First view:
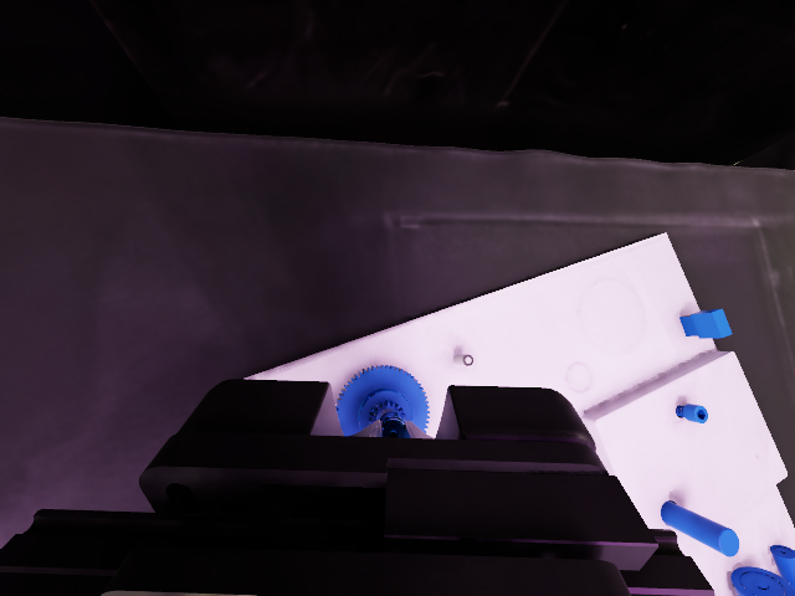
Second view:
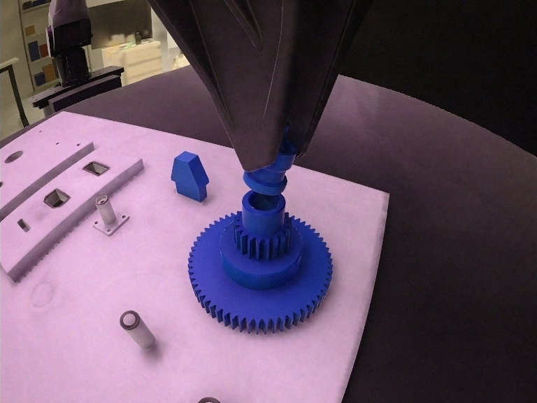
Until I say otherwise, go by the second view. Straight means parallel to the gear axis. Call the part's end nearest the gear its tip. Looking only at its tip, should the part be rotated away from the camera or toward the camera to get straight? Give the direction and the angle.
Away from the camera, 3°
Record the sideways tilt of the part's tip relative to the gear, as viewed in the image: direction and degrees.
Left, 13°
